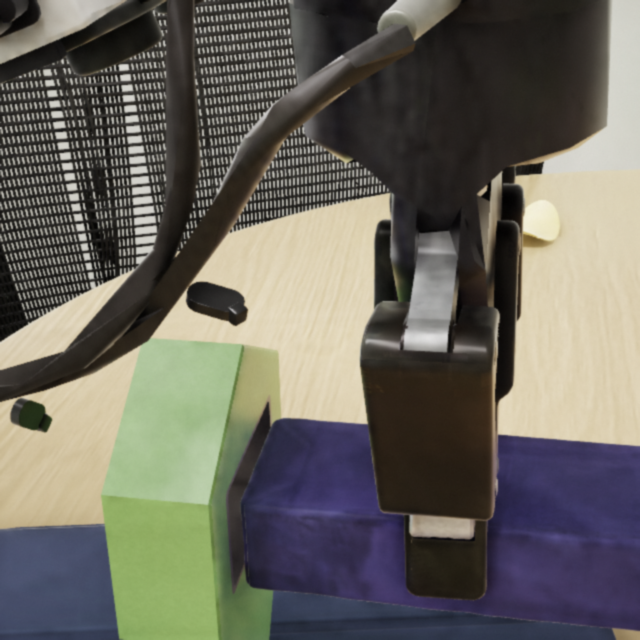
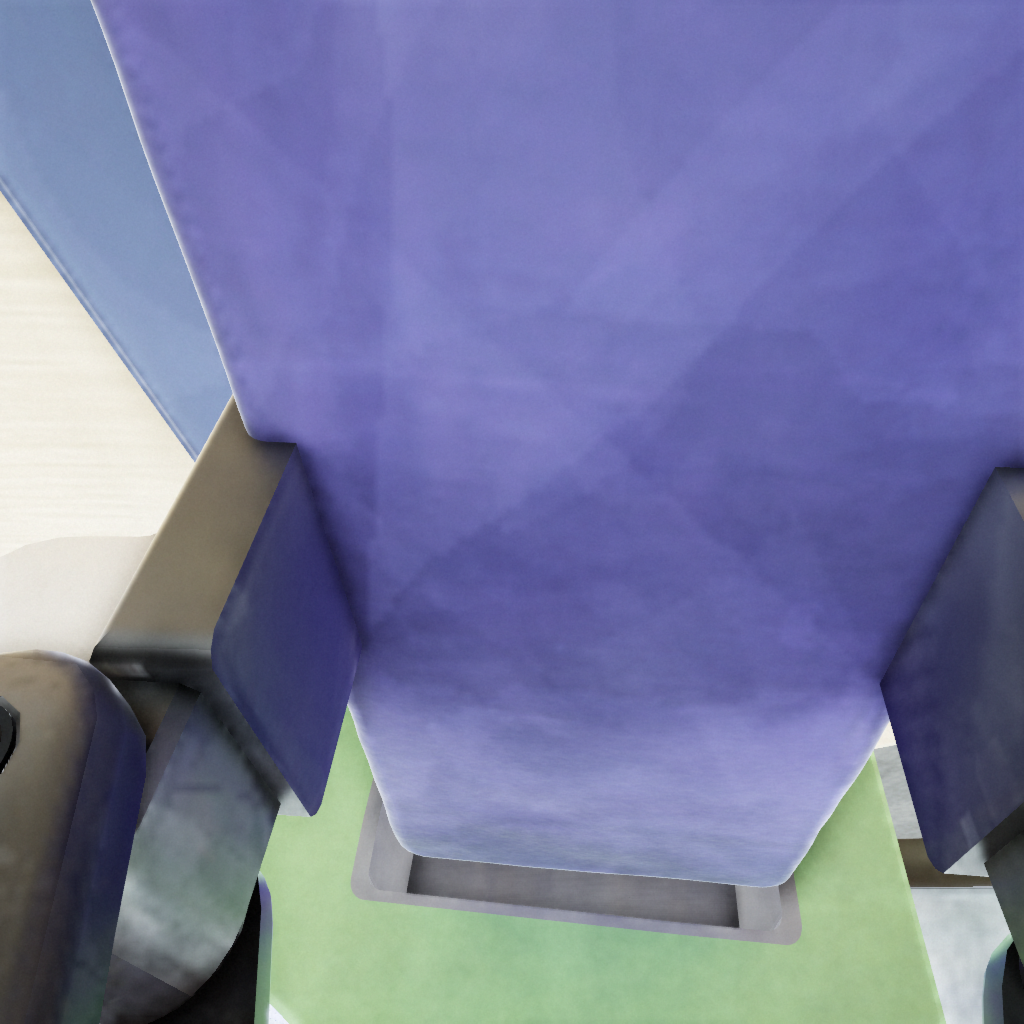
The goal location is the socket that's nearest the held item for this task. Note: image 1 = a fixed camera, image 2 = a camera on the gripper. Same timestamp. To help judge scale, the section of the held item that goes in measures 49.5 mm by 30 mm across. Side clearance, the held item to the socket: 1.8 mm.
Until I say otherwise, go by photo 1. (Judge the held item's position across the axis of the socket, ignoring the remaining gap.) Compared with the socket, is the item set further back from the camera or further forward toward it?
Further forward
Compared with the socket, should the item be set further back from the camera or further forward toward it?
Further back
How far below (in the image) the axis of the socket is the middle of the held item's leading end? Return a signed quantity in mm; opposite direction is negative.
2.5
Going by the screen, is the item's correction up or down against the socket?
The correction is up on the screen.
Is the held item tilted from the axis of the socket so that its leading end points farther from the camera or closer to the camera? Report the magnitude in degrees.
Farther, 1°
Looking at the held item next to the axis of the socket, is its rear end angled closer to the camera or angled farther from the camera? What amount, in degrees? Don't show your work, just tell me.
Closer, 1°
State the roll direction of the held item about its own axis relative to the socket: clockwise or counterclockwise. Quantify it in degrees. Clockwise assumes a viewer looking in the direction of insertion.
0°
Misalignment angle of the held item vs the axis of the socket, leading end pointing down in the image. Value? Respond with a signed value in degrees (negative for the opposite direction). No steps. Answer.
0
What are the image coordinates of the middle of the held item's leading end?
x=257, y=498
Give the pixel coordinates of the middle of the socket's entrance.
x=252, y=489
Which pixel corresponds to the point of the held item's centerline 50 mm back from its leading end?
x=423, y=513
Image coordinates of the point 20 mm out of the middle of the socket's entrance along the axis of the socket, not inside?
x=317, y=494
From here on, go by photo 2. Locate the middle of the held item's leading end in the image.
x=589, y=767
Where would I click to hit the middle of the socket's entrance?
x=572, y=783
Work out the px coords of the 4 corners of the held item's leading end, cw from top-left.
x=447, y=669, x=741, y=688, x=770, y=893, x=411, y=860
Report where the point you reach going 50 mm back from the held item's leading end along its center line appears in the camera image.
x=609, y=513
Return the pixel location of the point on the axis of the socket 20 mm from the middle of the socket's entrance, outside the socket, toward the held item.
x=574, y=708
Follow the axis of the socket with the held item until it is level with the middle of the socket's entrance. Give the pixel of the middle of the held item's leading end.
x=589, y=774
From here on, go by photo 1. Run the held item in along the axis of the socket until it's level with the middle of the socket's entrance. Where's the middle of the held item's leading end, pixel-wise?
x=250, y=497
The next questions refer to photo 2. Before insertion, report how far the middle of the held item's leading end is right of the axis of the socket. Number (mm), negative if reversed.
2.3
